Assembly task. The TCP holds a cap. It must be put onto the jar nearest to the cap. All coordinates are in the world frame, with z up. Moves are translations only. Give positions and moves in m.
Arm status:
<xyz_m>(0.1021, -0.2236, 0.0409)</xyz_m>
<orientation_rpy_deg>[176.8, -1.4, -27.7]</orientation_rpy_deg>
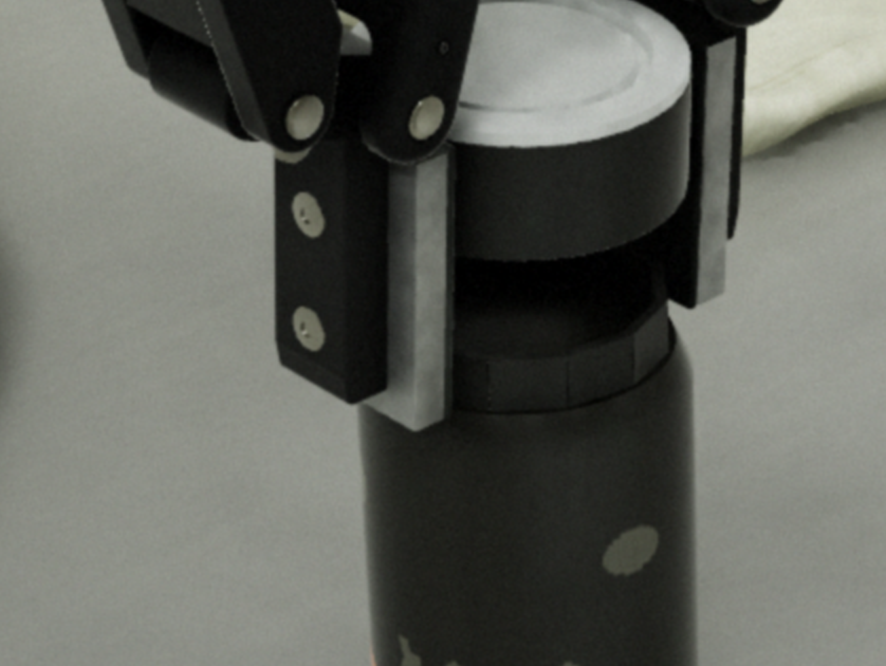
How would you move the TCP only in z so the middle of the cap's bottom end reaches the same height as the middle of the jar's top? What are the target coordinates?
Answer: (0.1021, -0.2236, 0.0281)
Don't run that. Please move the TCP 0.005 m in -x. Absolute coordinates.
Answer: (0.0971, -0.2236, 0.0409)
